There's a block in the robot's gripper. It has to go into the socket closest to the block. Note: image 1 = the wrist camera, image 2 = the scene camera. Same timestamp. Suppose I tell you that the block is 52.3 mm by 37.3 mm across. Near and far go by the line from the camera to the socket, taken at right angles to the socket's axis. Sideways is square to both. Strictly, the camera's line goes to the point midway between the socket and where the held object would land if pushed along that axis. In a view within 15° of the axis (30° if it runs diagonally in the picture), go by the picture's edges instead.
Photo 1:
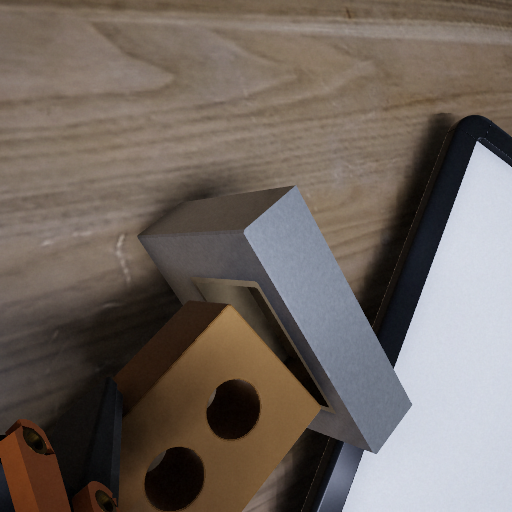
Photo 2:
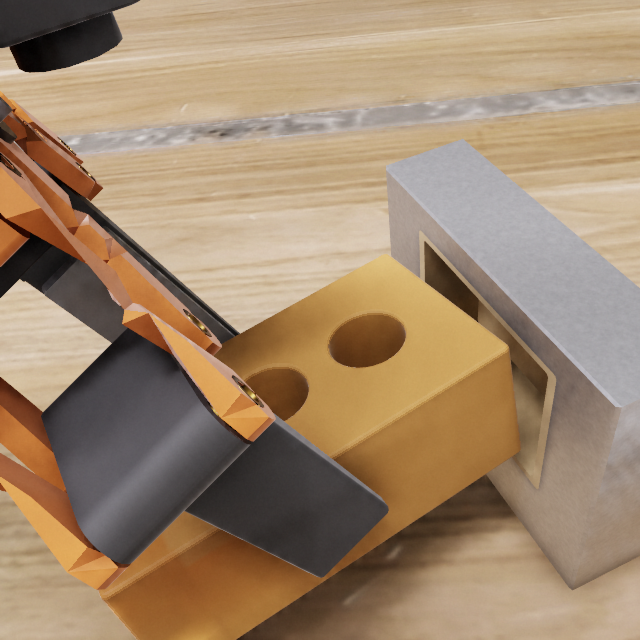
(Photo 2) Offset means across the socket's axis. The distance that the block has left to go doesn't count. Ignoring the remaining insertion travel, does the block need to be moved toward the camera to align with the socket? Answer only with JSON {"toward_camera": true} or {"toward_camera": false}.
{"toward_camera": false}

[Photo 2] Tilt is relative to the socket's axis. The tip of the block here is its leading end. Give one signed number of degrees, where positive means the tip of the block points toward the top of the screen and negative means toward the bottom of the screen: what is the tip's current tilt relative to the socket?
8

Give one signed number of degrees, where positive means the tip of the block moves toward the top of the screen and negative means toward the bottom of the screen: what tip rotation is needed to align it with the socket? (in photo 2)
-8

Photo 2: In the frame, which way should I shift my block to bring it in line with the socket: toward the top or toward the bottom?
bottom

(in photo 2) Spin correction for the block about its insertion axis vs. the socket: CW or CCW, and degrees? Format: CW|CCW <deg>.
CW 7
